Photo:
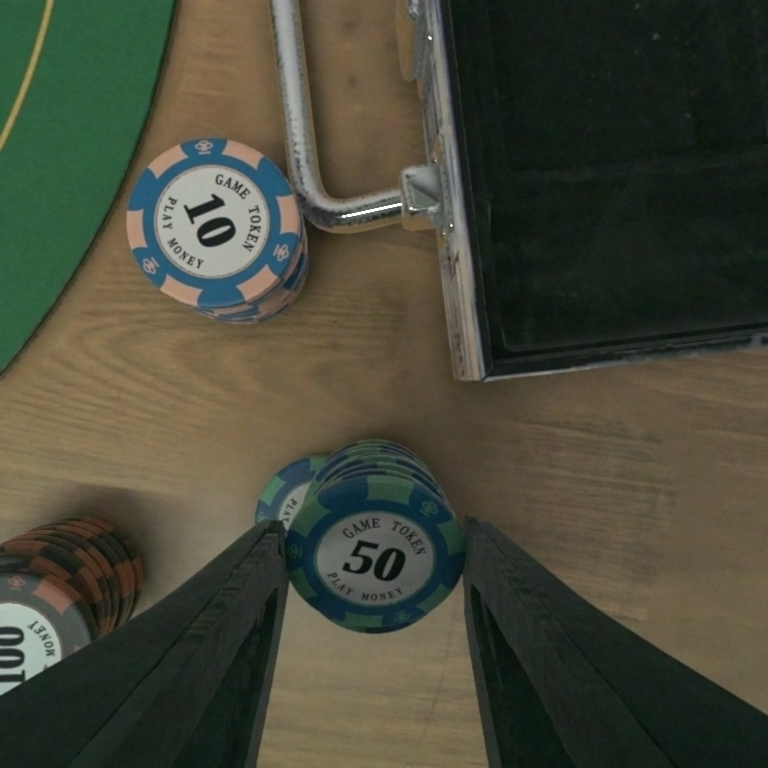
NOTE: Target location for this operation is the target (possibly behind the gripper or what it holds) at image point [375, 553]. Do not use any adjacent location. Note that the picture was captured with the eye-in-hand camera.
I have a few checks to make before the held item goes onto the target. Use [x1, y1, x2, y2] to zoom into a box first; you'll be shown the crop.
[240, 420, 550, 730]
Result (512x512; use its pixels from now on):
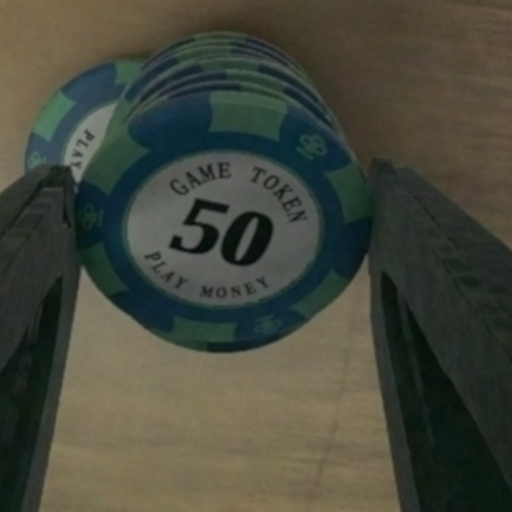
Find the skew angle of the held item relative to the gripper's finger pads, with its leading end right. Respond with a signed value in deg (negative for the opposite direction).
-1
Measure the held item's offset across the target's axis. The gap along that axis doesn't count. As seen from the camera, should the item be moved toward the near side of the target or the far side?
far
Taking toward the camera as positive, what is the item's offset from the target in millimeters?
3.8 mm
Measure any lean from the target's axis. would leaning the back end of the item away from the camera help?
no
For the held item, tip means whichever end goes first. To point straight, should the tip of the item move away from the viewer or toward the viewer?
away
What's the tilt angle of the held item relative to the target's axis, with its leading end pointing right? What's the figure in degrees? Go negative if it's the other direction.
0
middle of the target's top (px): [224, 220]
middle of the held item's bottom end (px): [223, 215]
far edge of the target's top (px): [225, 357]
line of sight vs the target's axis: 23 deg
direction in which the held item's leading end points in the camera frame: [-0.02, -0.34, 0.94]
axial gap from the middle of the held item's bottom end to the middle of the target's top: 7.2 mm
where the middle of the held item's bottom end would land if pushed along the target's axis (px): [223, 195]
